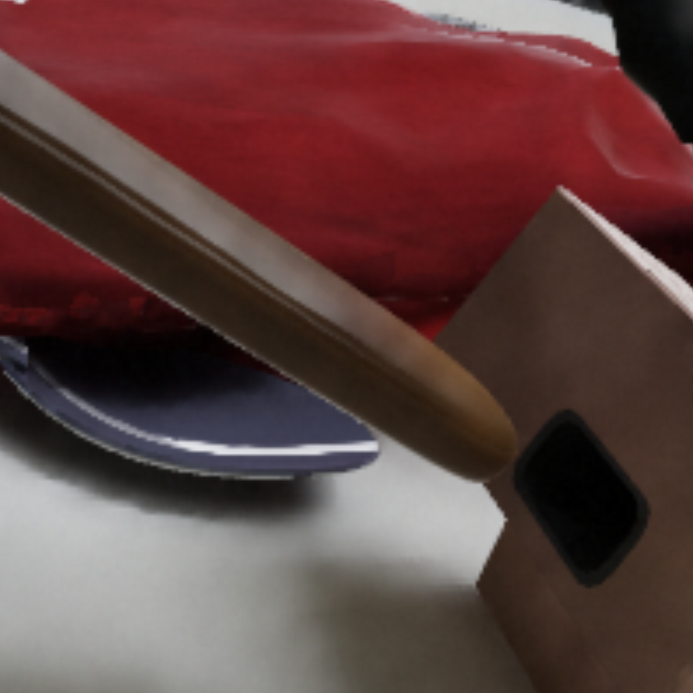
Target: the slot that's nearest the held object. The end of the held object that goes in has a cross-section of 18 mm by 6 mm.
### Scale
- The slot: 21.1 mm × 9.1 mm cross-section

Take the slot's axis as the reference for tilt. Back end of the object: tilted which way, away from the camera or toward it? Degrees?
Toward the camera, 5°
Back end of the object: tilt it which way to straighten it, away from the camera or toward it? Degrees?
Away from the camera, 5°
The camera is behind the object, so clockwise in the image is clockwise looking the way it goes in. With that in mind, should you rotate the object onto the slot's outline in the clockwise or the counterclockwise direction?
Rotate it in the counterclockwise direction.
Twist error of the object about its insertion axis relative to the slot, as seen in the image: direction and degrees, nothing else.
clockwise 5°
